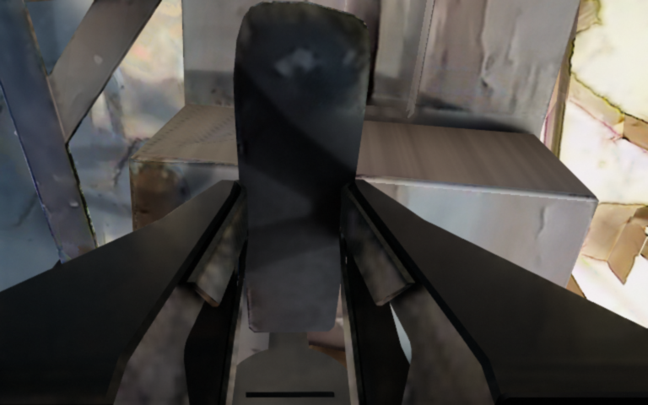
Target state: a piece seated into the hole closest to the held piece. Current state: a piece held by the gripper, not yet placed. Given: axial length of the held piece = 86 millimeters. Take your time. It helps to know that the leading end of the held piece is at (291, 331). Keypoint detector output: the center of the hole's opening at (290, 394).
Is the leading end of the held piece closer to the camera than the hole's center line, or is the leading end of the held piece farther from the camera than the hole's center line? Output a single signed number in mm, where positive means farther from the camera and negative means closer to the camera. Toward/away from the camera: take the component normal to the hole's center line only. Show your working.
Leading end at (291, 331), hole at (290, 394)
Gap along the axis ≈ 19.3 mm
Pushed straight in, it lands at (289, 384)
Its miss has a component of 10.1 px farther from the camera
Scale that way ≈ 2.77 px/mm
Offset = 10.1 / 2.77 = 3.6 mm
Answer: 3.6
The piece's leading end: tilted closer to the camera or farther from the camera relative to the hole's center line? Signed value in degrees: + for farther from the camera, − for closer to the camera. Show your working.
If it were straight, the piece would be seen about 49° from end-on
It's seen about 39° from end-on
Its back end leans 49 - 39 = 10° closer to the camera, so its leading end points farther from the camera
Answer: 10
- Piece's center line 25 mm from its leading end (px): (294, 263)
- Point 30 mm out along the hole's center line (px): (292, 307)
